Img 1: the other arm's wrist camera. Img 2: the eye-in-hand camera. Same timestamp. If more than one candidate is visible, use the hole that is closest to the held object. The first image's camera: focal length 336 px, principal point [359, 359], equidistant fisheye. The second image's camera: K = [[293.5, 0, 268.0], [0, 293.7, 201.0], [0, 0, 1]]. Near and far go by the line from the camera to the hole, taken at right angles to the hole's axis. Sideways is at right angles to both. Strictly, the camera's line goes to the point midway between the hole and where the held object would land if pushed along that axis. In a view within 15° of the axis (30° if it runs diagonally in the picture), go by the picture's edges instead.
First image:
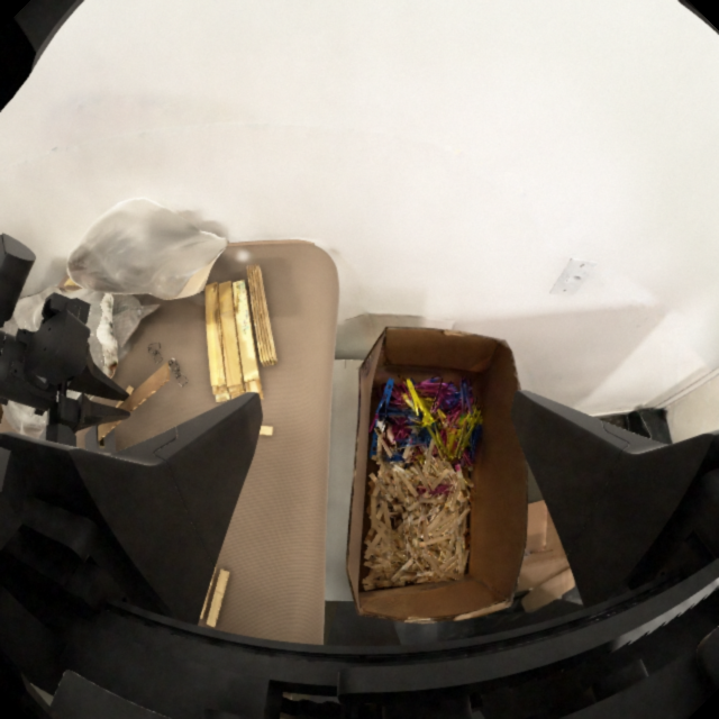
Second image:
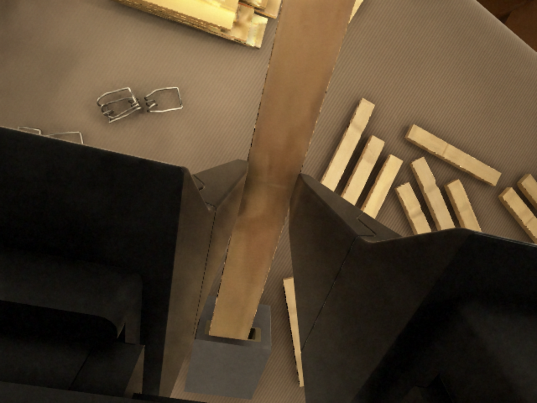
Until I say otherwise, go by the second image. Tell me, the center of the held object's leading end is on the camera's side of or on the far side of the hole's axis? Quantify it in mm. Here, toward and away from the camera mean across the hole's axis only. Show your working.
The second image: leading end at [228, 335], hole at [233, 330]
The first image: leading end at [98, 433], hole at [101, 437]
Let g be the gap along the axis, d the offset away from the second image's camera, and s the offset to the right in the second image
s ≈ -1.9 mm
In the second image it looks -2.6 mm out along the axis: 0.61 g + 0.8 d + 0.01 s = -2.6
In the first image it looks -5.7 mm across the axis (down is positive): 0.81 d + 0.59 s = -5.7
Solving: g = 3.2 mm, d = -5.7 mm
Answer: Camera's side, 5.7 mm
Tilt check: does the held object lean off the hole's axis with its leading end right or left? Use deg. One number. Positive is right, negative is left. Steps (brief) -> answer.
Leading end at [228, 335]
50 mm back along its center line: [249, 257]
If it were straight, that would be at [250, 259]
The difference has a component of 1.4 px left
At about 2.42 px/mm, that's 1.4 / 2.42 = 0.6 mm
Its rear end leans asin(0.6 / 50) = 1° that way, so its leading end points right
Answer: 1
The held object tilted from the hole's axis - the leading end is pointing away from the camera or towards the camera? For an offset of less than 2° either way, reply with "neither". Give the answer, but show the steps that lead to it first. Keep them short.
If it were straight, the held object would be seen about 36° from end-on
It's seen about 37° from end-on
Its rear end leans 37 - 36 = 1° away from the camera, so its leading end points towards the camera
Answer: neither
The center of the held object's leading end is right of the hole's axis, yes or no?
No
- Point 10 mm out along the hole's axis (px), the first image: [104, 434]
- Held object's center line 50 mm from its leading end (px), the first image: [114, 418]
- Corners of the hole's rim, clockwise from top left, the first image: [99, 428], [103, 429], [104, 446], [99, 445]
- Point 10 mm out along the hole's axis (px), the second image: [237, 318]
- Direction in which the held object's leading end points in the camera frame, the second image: [-0.24, 0.85, 0.46]
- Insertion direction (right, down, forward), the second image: [-0.25, 0.85, 0.47]
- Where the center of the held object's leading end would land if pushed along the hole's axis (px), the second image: [227, 339]
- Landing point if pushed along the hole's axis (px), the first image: [97, 434]
